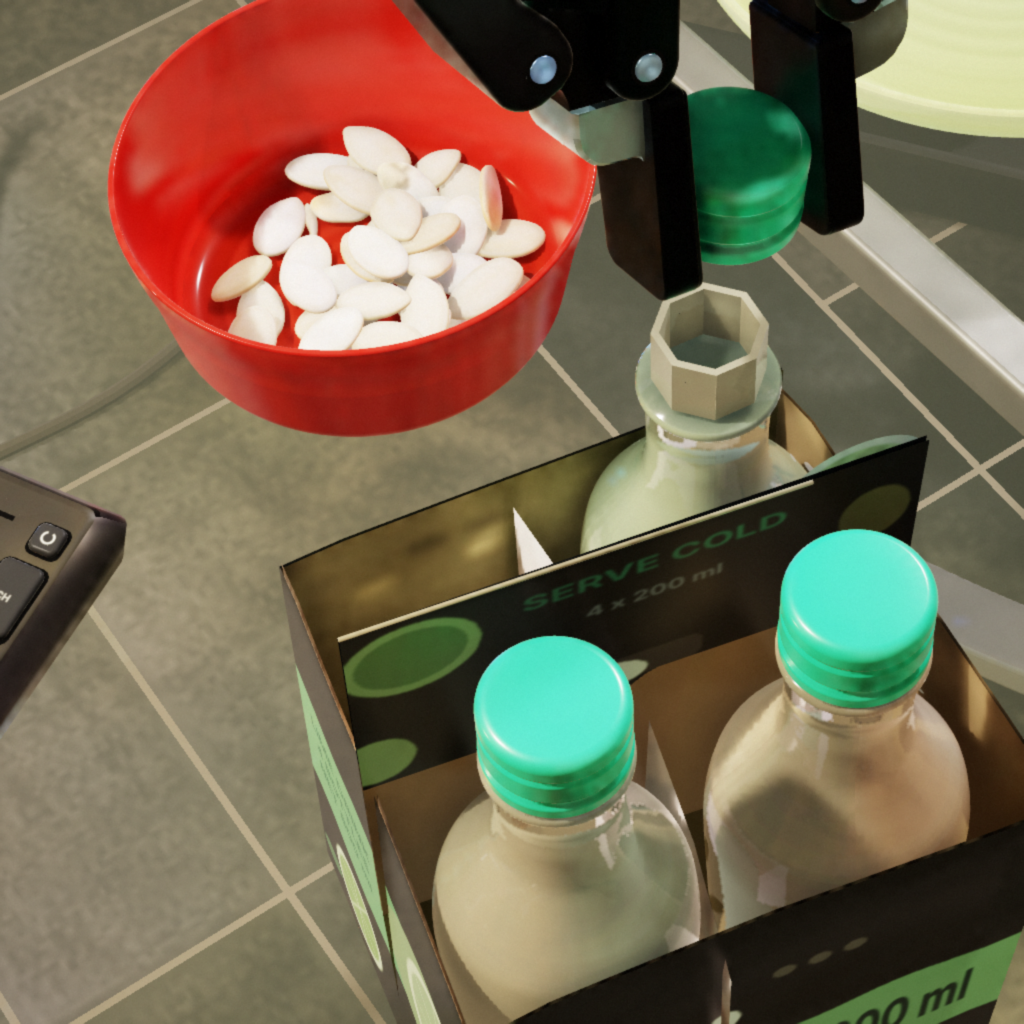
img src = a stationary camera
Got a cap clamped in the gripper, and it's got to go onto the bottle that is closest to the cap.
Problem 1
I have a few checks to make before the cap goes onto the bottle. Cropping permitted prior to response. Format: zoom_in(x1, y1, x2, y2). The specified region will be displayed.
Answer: zoom_in(500, 10, 930, 440)
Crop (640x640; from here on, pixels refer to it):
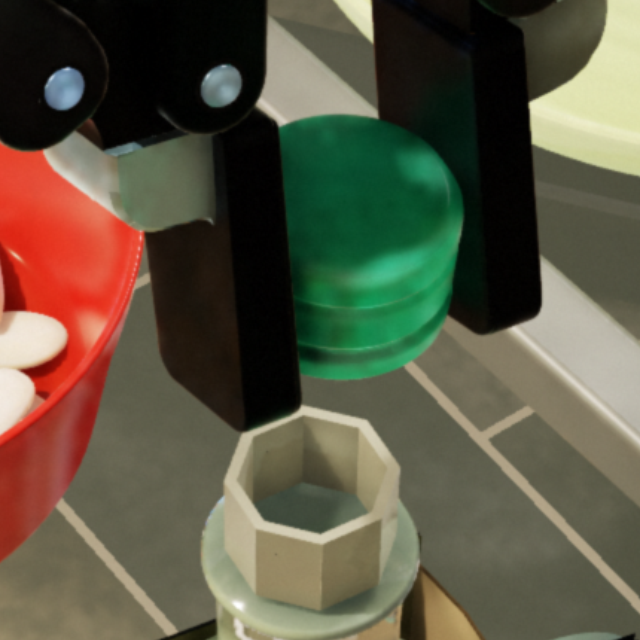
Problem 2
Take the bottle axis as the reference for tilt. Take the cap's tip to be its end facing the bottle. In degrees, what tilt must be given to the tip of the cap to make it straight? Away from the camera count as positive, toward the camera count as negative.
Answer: +2°
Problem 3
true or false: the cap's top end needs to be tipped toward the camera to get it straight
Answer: true
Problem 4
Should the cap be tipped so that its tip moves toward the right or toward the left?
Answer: Its tip should move toward the right.
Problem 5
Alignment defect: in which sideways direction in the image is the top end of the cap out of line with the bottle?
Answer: Right
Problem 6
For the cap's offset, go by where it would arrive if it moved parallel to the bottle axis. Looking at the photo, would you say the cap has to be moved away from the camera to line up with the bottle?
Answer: No
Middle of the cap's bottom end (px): [333, 294]
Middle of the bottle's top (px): [311, 473]
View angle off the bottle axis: 38°
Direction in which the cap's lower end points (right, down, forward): [-0.03, 0.58, 0.81]
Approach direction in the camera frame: [0.05, 0.56, 0.83]
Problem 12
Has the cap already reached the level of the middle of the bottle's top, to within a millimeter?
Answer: No
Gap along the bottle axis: 31.5 mm
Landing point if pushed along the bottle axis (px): [328, 468]
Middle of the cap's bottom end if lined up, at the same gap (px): [315, 300]
